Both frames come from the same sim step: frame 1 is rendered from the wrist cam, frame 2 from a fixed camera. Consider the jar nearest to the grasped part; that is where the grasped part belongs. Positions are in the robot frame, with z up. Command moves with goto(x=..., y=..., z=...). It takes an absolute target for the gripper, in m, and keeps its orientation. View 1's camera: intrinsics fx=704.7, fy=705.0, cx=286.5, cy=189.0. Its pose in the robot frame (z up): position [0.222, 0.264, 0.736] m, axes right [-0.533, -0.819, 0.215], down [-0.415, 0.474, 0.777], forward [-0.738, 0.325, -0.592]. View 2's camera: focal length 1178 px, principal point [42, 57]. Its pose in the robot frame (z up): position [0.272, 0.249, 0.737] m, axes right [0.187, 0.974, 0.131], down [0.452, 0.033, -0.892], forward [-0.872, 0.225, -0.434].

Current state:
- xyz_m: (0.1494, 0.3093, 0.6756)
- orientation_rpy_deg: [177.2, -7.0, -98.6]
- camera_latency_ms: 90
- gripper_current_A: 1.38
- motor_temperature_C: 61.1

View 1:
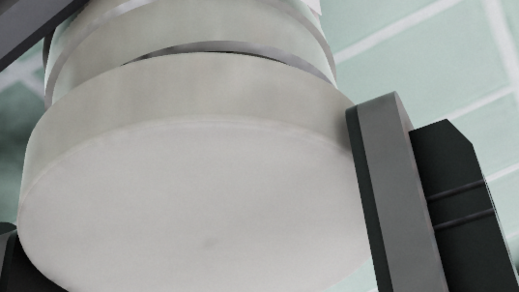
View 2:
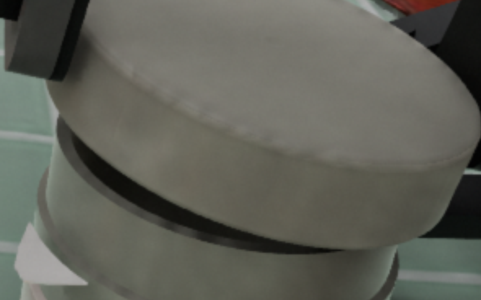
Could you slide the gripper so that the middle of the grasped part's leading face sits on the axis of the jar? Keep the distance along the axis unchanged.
goto(x=0.1496, y=0.3085, z=0.6756)
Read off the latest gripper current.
1.38 A
